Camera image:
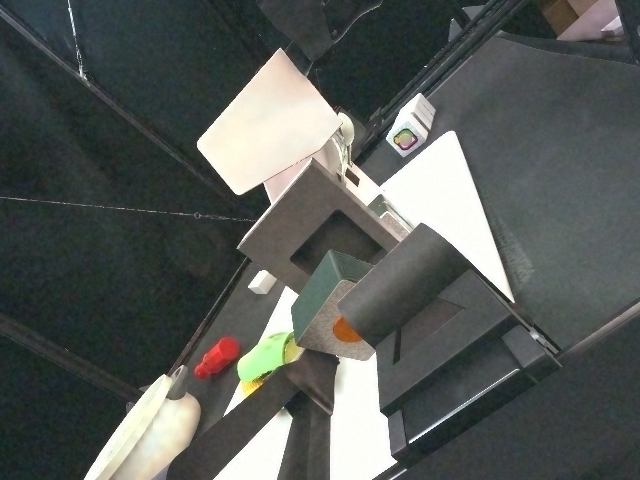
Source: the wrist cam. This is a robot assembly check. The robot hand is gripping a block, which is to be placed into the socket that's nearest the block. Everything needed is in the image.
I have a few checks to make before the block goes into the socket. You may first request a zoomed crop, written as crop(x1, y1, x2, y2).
crop(220, 130, 460, 370)
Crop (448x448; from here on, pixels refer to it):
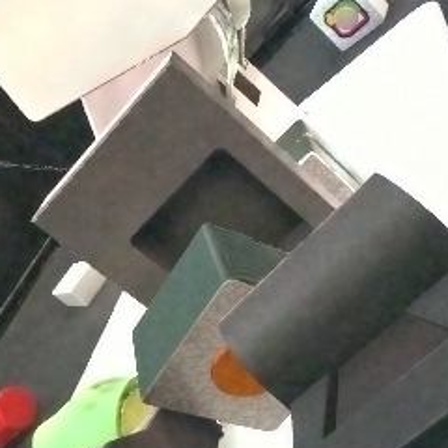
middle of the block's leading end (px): (228, 298)
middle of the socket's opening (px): (222, 237)
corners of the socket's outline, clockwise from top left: (219, 144), (319, 232), (225, 318), (127, 241)
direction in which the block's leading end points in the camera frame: [-0.19, -0.52, 0.83]
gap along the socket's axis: 24.5 mm
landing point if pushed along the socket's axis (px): (224, 252)

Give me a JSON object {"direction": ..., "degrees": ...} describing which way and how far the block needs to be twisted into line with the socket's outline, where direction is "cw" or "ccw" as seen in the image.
{"direction": "cw", "degrees": 12}

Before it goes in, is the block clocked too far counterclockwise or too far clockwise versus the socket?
counterclockwise

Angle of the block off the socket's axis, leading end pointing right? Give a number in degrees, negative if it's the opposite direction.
-11

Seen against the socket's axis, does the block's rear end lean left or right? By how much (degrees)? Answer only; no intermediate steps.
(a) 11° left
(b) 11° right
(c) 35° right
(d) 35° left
b

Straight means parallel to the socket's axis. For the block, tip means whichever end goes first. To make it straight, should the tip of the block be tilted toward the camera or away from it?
The tip should be tilted 11° away from the camera.

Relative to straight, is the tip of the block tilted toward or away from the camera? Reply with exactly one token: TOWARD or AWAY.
TOWARD

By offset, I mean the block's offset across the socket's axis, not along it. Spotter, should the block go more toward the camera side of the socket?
Yes

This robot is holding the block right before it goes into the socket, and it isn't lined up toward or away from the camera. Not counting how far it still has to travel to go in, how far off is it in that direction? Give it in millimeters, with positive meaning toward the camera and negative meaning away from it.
-4.9 mm
